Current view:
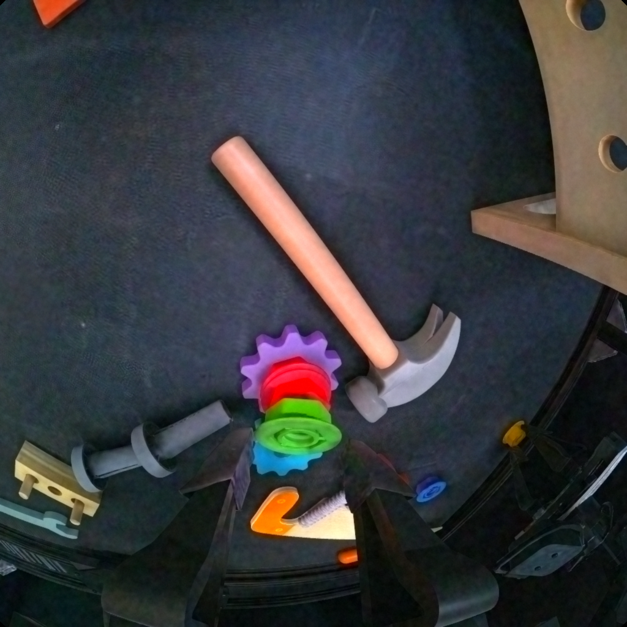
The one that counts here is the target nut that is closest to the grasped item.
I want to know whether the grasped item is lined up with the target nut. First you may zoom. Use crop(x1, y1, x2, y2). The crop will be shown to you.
crop(230, 330, 370, 470)
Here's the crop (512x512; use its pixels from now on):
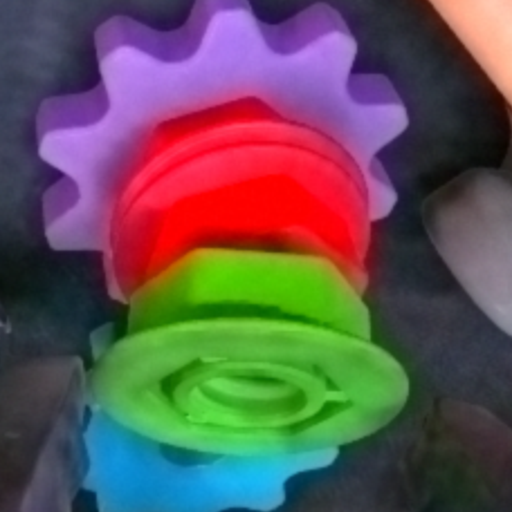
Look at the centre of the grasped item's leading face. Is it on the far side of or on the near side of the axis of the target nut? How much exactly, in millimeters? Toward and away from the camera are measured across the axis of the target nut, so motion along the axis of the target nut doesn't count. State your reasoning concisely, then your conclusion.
Leading end at (251, 303), target nut at (262, 311)
Gap along the axis ≈ 5.6 mm
Pushed straight on, it lands at (241, 272)
Its miss has a component of 43.1 px to the near side
Scale that way ≈ 5.84 px/mm
Offset = 43.1 / 5.84 = 7.4 mm
Answer: 7.4 mm to the near side
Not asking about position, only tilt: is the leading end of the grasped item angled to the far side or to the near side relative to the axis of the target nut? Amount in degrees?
15 deg to the near side
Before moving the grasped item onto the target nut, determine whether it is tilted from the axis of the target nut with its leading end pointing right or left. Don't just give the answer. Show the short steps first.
Leading end at (251, 303)
10 mm back along its center line: (249, 381)
If it were straight, that would be at (270, 365)
The difference has a component of 25.4 px left
At about 9.2 px/mm, that's 25.4 / 9.2 = 2.8 mm
Its back end leans asin(2.8 / 10) = 16° that way, so its leading end points right
Answer: right
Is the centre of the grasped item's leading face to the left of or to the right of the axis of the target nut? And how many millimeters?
1.0 mm left
